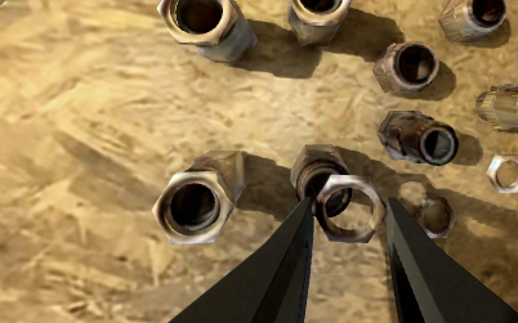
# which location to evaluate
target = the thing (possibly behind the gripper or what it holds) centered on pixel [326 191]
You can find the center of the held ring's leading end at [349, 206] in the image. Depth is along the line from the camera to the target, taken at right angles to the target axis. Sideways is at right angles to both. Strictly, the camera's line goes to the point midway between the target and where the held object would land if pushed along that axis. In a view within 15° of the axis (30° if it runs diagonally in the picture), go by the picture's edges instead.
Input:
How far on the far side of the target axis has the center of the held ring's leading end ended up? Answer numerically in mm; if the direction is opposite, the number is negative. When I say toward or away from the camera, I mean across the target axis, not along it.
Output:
6.9

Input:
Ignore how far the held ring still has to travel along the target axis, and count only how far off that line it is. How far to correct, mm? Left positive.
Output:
5.8 mm

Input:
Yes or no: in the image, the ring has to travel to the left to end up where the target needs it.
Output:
Yes

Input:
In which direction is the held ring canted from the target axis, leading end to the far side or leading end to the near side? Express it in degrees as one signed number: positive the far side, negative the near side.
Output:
-4

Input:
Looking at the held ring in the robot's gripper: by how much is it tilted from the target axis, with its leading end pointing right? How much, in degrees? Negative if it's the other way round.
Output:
14

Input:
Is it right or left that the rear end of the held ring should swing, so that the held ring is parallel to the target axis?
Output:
right

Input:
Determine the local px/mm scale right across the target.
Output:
2.5

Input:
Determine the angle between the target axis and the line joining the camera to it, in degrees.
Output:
19 degrees

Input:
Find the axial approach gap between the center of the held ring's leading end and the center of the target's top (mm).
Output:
6.3 mm

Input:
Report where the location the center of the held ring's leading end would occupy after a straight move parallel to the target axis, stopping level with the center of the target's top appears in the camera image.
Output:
[346, 200]

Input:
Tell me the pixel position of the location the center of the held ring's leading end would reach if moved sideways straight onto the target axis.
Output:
[328, 197]

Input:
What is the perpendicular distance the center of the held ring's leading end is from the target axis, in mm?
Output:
9.0 mm
